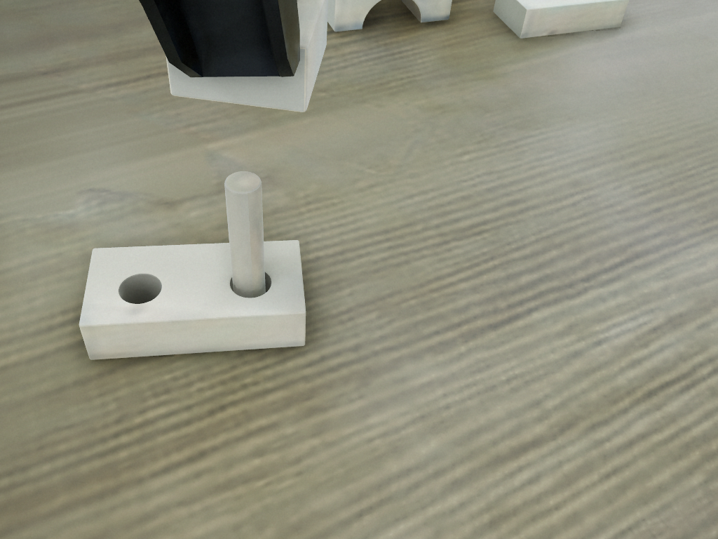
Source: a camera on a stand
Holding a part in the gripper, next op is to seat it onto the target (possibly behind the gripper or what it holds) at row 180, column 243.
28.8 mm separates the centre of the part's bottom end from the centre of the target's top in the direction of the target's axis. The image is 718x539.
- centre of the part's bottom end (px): [253, 70]
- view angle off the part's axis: 61 degrees
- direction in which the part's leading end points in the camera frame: [-0.07, 0.71, 0.70]
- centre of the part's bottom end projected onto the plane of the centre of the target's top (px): [257, 172]

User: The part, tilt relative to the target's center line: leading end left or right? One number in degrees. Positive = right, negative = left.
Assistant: 0

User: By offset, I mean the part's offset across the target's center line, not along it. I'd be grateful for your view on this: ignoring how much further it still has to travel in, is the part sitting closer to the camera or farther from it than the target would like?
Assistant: farther

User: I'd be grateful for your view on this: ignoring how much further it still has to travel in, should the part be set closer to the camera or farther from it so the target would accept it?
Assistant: closer

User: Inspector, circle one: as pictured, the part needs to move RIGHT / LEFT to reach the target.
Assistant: Left

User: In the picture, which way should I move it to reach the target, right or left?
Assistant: left
